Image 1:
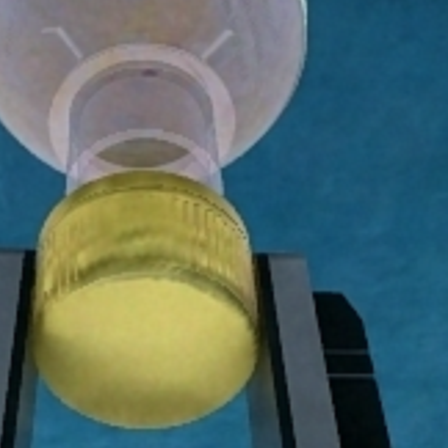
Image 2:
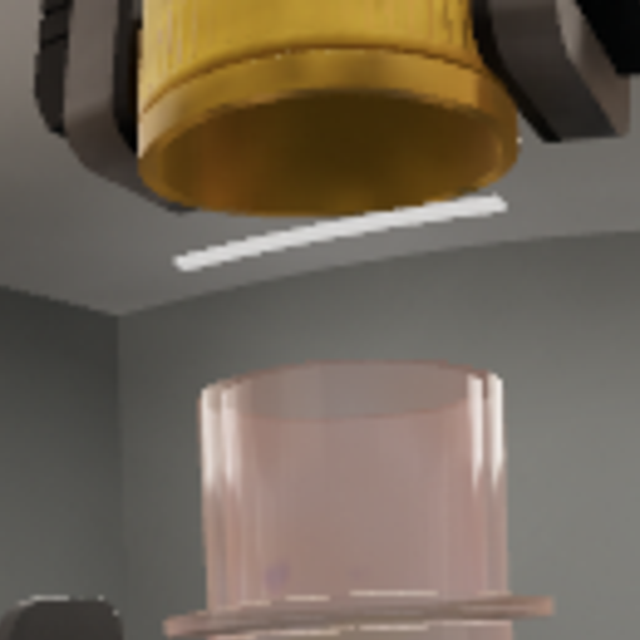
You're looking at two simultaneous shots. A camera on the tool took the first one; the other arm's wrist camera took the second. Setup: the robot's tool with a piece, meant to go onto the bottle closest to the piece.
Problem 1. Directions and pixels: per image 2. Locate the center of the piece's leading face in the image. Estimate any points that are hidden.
(329, 160)
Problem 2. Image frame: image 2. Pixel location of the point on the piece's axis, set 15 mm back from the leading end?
(326, 18)
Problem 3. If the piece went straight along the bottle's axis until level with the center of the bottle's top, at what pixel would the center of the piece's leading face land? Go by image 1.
(141, 172)
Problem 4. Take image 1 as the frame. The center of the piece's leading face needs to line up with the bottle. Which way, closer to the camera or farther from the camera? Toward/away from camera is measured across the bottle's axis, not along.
farther
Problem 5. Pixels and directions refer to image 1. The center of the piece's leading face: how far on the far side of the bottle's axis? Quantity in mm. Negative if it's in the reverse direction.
-4.3
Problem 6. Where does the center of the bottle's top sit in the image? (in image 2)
(350, 390)
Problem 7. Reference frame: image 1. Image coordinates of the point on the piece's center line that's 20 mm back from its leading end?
(145, 353)
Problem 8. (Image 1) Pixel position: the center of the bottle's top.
(144, 194)
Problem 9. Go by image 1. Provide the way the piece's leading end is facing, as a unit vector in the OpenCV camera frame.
[0.02, -0.55, 0.83]
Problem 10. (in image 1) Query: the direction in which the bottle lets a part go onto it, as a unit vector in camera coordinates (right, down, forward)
[0.02, -0.56, 0.83]
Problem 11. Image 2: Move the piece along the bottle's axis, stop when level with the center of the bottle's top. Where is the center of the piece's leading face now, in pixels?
(332, 381)
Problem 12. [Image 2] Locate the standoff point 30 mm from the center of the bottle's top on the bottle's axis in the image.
(345, 90)
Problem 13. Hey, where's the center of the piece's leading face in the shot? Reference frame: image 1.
(143, 256)
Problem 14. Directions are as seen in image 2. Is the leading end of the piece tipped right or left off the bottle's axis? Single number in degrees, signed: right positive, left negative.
0.4
